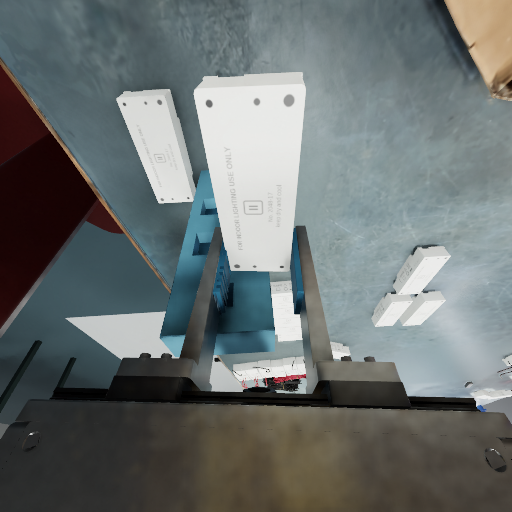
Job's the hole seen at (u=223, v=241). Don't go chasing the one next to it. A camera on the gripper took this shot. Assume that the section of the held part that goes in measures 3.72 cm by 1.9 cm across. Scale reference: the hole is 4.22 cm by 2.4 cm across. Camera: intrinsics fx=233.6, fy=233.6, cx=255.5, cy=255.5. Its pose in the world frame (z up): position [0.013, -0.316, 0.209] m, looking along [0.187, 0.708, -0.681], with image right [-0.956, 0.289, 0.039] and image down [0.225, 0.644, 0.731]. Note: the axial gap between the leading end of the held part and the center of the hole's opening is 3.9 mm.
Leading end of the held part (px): [259, 259]
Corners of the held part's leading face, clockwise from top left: [233, 249], [288, 249], [289, 271], [229, 270]
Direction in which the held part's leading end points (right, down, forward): [0.05, 0.68, 0.73]
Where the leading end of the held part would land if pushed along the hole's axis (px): [260, 263]
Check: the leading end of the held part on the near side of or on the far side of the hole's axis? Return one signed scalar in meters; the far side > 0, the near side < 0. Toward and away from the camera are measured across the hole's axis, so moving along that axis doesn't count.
-0.0258
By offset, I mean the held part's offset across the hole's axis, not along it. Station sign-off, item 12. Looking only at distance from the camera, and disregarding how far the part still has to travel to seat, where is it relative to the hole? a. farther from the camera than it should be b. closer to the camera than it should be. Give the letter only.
b
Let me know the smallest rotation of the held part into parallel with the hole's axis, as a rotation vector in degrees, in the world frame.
[0, 0, 0]
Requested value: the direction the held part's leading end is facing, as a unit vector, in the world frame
[0.24, 0.97, 0.00]
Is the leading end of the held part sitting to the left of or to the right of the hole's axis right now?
Right
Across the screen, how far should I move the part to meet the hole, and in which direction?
23.1 mm to the left
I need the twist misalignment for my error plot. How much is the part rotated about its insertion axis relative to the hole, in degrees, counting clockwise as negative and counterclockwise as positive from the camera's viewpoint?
-5.6°
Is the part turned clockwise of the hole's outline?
Yes.
